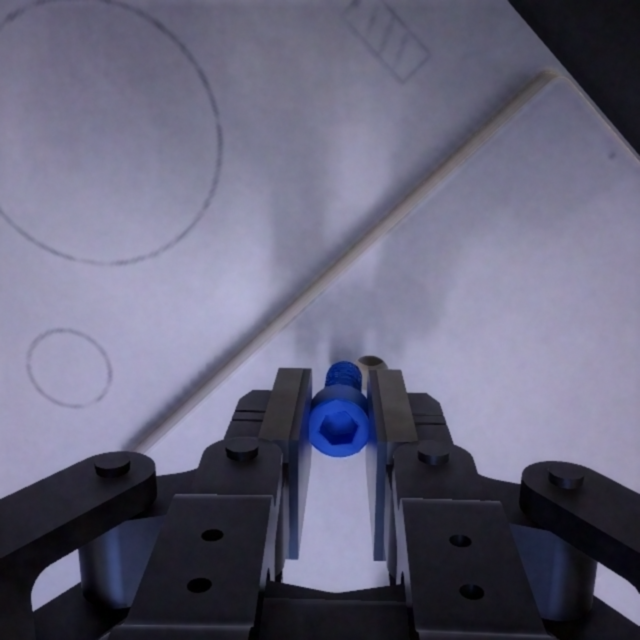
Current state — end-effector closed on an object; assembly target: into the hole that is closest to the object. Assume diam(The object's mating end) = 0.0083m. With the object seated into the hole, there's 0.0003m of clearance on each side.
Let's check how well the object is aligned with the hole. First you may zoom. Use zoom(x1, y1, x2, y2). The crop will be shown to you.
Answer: zoom(270, 330, 400, 460)
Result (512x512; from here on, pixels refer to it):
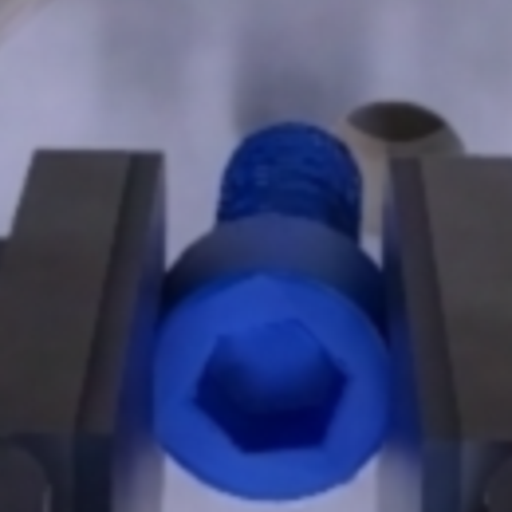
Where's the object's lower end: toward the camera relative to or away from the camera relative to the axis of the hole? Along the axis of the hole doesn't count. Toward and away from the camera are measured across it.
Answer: toward
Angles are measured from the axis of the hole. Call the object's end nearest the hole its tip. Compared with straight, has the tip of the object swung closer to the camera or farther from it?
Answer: farther
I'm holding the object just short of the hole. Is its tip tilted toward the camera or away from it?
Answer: Away from the camera.
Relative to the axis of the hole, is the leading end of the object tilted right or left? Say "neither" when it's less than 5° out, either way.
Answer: neither
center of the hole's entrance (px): (392, 171)
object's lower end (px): (292, 185)
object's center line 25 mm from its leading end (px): (270, 364)
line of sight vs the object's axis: 22°
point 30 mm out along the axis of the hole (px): (378, 421)
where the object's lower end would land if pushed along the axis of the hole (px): (296, 152)
